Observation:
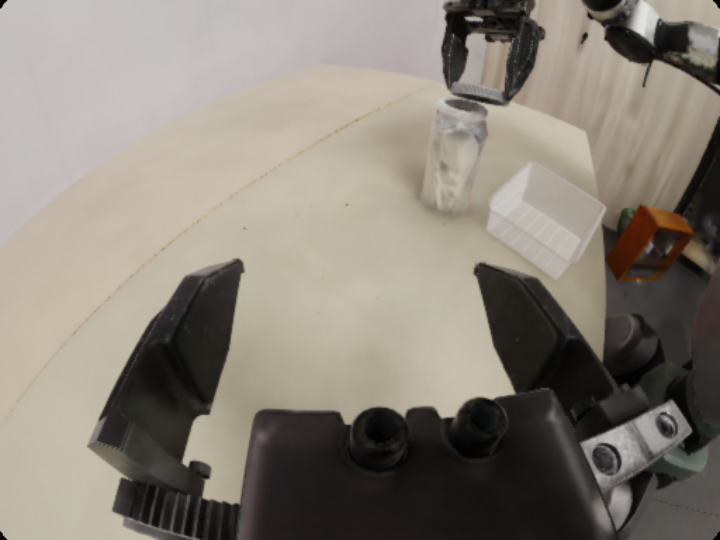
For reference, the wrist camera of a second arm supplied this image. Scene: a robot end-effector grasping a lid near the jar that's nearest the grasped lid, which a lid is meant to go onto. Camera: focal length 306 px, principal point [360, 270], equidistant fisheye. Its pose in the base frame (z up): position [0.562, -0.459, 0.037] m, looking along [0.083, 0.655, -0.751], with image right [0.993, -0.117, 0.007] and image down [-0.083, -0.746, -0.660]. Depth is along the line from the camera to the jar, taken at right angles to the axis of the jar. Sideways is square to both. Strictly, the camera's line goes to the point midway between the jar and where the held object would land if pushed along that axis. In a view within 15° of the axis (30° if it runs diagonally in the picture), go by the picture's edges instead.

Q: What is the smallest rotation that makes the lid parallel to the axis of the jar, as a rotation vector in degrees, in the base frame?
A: [18, -8, 0]
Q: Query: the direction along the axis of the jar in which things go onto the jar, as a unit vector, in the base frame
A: [0.00, 0.00, -1.00]
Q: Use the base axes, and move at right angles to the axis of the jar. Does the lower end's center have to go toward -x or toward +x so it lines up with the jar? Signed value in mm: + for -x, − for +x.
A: +7.7
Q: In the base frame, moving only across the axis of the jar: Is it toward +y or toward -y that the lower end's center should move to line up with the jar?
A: +y
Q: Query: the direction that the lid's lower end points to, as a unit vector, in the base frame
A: [-0.14, -0.32, -0.94]
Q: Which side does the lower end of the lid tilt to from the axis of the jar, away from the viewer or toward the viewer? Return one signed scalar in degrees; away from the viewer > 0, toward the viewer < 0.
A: -20
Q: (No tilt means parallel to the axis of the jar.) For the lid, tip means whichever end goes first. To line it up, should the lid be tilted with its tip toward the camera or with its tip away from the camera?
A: Tilt it 20° with its tip away from the camera.
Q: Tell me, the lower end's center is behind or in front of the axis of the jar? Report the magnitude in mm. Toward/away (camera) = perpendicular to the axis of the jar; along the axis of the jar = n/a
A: Hard to tell from this view: somewhere between 12.0 mm in front and 9.0 mm behind. I'd look again from closer, or from another side.
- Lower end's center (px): [479, 99]
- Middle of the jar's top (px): [463, 104]
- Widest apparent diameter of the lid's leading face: 60 px
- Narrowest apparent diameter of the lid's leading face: 6 px
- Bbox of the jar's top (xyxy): [439, 97, 487, 113]
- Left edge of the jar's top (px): [439, 99]
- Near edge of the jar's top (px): [461, 111]
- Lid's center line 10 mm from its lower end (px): [481, 88]
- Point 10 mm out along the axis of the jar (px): [465, 94]
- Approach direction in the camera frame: [-0.01, 0.66, 0.75]
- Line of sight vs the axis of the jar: 74°
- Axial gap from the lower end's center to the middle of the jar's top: 10.5 mm
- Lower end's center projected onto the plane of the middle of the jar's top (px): [477, 110]
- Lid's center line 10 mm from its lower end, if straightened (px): [481, 88]
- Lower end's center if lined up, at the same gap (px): [465, 93]
